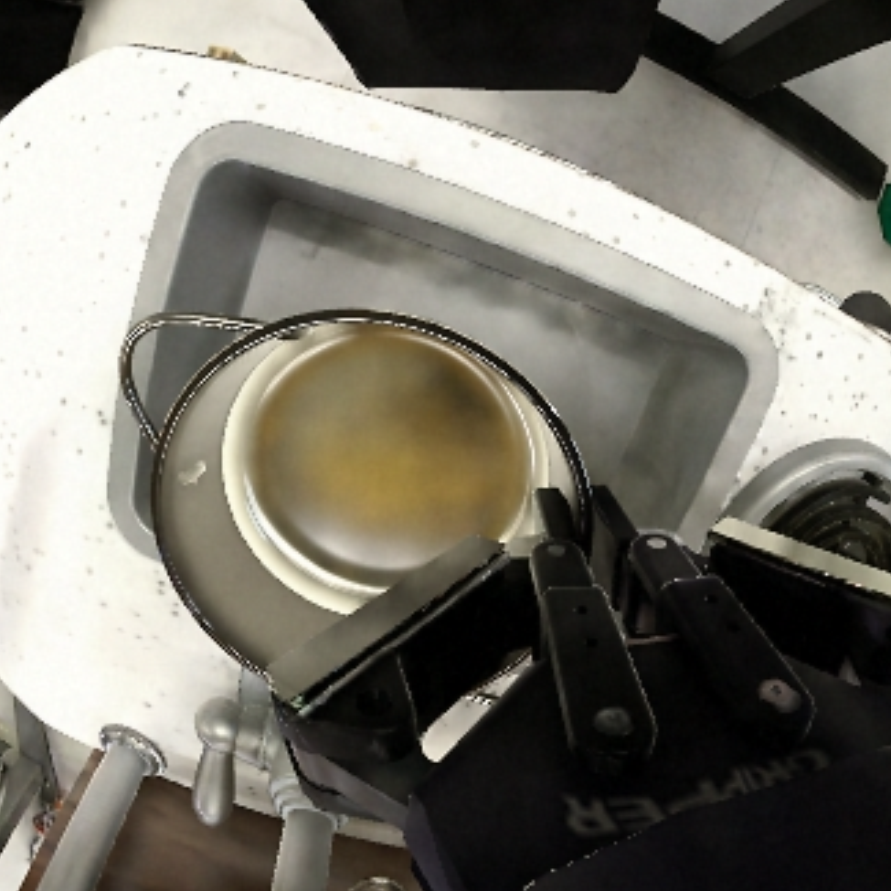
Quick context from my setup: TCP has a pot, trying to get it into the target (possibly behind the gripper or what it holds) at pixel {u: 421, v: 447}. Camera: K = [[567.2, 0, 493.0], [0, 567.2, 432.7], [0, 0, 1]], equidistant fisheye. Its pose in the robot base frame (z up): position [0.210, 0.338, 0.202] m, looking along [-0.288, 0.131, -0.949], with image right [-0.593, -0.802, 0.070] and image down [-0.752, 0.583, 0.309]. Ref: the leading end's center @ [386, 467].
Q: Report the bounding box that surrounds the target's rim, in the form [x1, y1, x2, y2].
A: [128, 151, 760, 669]
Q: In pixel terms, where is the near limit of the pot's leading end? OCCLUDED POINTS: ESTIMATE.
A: [416, 332]
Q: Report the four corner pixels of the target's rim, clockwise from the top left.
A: [207, 151], [760, 360], [598, 669], [128, 523]
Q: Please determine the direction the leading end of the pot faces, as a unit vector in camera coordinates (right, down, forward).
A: [-0.06, -0.31, 0.95]
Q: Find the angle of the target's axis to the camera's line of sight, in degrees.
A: 20 degrees
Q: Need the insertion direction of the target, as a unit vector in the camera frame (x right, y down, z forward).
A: [-0.07, -0.31, 0.95]
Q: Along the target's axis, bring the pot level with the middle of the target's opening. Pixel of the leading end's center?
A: [387, 464]
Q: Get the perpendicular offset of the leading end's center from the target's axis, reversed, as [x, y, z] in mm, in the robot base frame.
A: [-2.5, -14.9, 0.0]
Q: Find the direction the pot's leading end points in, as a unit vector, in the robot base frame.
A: [0.00, -0.01, -1.00]
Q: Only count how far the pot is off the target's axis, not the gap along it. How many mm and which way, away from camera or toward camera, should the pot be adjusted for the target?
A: 10.1 mm toward the camera.
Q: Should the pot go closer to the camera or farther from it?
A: Closer
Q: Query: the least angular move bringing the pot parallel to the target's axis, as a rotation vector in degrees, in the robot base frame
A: [1, 0, 0]
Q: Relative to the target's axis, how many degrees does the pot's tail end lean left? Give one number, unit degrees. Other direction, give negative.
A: 0
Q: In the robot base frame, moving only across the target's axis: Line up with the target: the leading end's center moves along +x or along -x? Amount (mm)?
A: -x, 2.5 mm
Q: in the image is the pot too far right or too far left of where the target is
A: too far left
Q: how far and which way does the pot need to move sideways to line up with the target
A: 11.2 mm right
